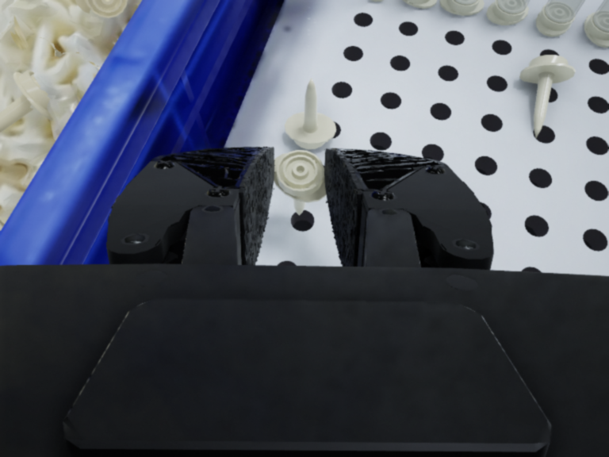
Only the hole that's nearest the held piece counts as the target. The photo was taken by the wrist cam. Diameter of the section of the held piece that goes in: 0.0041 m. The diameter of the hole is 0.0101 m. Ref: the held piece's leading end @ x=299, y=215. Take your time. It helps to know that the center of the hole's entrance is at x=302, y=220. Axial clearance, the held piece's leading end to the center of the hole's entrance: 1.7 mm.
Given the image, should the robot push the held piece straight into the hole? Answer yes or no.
Yes. It's lined up and straight, so slide it straight in.
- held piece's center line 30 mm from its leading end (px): x=300, y=181
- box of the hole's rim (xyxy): [290, 209, 314, 231]
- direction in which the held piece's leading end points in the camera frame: [-0.02, 0.40, 0.92]
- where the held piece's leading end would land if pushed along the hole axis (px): x=299, y=217
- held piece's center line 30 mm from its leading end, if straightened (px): x=298, y=181
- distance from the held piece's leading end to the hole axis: 2.2 mm
